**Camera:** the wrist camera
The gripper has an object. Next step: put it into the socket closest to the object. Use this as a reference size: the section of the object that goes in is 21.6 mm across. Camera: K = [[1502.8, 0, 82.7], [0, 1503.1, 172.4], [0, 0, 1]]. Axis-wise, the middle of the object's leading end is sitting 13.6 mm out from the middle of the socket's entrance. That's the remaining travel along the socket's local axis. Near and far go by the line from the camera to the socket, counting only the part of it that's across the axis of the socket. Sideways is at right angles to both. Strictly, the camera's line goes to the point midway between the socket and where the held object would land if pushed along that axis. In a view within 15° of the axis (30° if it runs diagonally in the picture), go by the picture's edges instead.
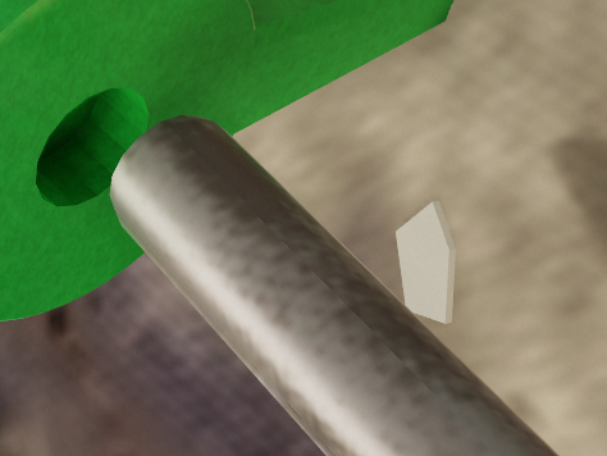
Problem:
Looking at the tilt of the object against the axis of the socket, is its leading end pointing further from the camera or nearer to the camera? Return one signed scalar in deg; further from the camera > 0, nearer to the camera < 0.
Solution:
3.6
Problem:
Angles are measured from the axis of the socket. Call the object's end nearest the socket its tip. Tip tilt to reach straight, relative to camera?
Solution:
3.6° toward the camera.
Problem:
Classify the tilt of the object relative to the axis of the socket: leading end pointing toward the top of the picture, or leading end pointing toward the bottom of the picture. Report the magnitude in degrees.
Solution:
4.3 degrees up
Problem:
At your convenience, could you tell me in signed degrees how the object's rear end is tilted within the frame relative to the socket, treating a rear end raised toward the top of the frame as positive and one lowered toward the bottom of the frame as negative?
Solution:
-4.3°
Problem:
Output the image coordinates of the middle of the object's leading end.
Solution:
[163, 167]
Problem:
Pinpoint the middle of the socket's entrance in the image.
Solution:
[93, 148]
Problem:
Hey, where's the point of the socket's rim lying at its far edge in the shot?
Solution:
[123, 173]
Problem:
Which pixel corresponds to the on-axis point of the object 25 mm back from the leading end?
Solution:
[258, 267]
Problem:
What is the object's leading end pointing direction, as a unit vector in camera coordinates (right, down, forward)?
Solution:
[-0.53, -0.59, 0.61]
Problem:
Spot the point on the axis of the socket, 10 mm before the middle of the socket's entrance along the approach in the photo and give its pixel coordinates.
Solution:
[131, 182]
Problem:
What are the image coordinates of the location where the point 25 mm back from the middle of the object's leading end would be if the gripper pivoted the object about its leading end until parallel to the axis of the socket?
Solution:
[271, 261]
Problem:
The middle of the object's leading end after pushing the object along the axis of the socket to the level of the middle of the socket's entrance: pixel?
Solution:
[109, 120]
